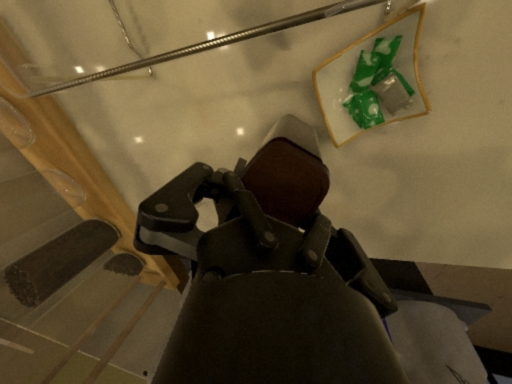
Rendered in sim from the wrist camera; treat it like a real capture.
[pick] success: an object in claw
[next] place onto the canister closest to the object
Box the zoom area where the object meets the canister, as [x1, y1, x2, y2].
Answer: [180, 60, 380, 260]
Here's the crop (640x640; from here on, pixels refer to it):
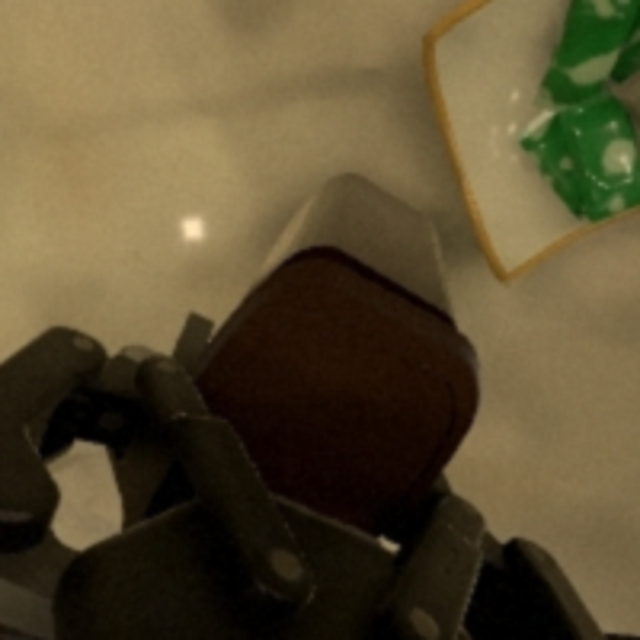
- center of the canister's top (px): (303, 404)
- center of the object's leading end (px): (295, 440)
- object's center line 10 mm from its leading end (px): (293, 463)
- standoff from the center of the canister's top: 18.2 mm
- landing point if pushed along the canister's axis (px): (304, 405)
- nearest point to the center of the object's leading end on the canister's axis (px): (294, 439)

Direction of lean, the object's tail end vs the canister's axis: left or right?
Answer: right

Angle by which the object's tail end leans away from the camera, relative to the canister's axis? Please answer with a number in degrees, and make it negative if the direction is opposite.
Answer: 0
